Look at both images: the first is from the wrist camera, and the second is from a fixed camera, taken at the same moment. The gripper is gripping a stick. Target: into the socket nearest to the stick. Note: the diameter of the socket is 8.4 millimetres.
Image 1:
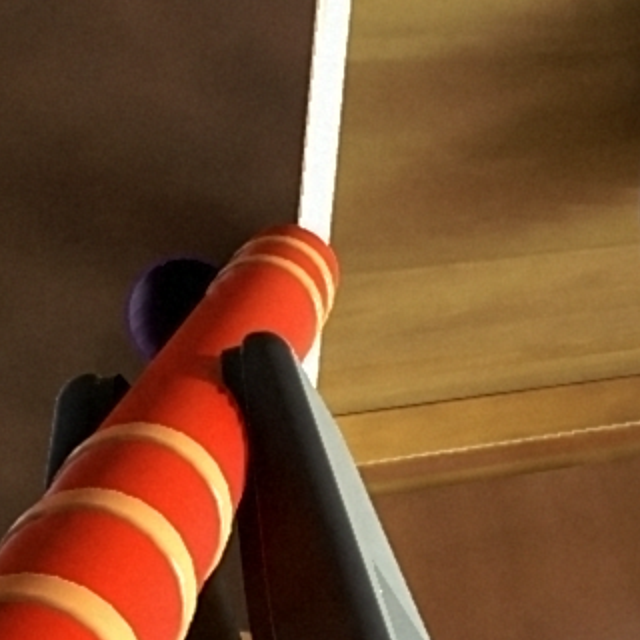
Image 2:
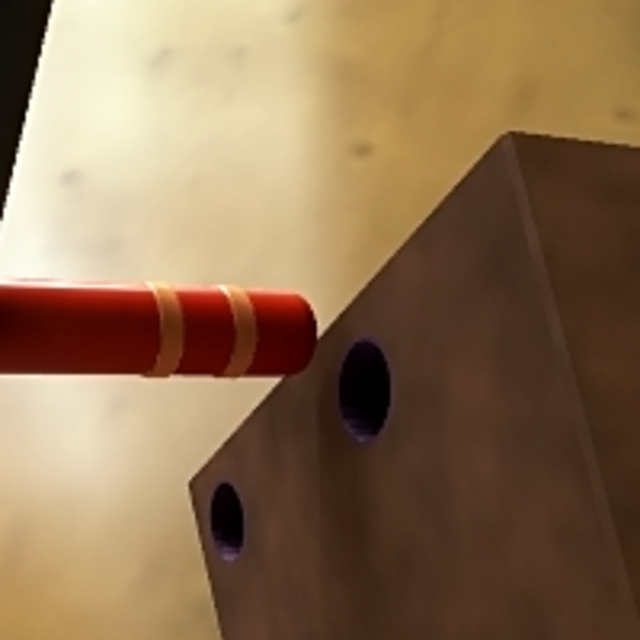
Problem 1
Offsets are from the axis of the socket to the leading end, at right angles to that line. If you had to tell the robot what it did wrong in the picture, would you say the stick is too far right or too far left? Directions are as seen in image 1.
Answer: I'd say it's too far right.

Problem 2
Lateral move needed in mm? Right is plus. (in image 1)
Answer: -7.9 mm

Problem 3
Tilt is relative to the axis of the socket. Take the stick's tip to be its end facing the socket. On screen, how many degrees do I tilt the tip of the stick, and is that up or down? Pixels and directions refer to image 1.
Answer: 3°, down

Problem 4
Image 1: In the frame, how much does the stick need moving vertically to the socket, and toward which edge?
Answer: 3.8 mm, toward the bottom edge

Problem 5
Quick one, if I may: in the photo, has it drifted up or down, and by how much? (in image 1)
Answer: Up, 3.8 mm

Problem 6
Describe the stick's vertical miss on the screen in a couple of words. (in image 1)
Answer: Too far up
